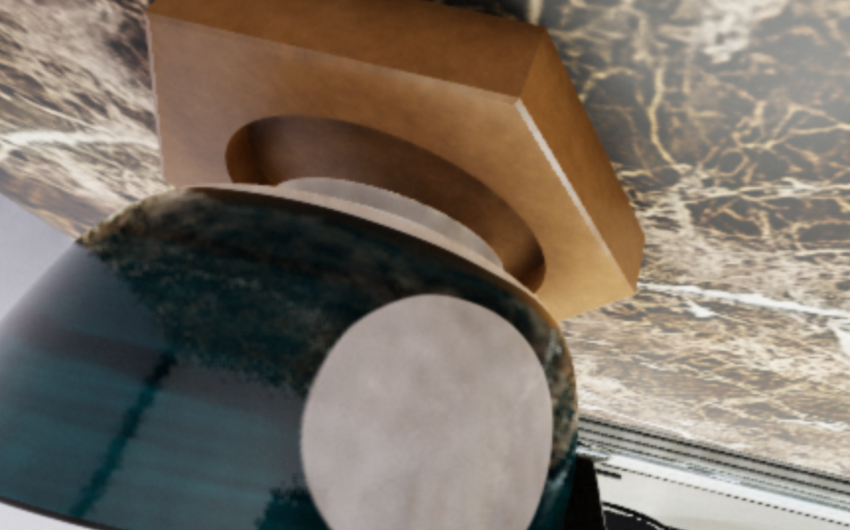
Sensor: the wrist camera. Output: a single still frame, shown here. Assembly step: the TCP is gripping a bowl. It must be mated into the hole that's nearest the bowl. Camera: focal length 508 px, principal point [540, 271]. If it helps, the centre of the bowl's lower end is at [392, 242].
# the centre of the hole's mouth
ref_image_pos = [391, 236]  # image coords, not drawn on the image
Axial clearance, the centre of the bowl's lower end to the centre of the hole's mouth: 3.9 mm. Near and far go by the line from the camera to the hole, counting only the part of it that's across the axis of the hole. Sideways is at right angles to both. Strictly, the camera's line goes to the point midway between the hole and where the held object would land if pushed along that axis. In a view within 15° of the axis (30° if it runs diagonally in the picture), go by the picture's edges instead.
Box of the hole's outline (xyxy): [225, 115, 545, 310]
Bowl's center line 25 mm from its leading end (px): [358, 335]
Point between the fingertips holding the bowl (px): [562, 465]
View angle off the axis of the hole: 64.1 degrees
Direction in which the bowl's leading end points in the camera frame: [0.22, -0.90, 0.37]
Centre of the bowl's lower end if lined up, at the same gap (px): [386, 248]
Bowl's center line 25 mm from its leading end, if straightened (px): [352, 331]
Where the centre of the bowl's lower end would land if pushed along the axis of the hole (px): [398, 230]

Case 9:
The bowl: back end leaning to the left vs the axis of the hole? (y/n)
No

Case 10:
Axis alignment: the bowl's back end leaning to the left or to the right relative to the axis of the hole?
Right

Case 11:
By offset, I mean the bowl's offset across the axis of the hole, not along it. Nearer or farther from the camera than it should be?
nearer

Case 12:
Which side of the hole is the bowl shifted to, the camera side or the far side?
The camera side, 5 mm.

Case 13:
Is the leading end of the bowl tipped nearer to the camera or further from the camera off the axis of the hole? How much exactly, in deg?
5.1 degrees nearer

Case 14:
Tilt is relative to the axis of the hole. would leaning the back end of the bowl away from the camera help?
no

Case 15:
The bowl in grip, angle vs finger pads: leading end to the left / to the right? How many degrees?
3.6 degrees right
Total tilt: 6.1 degrees
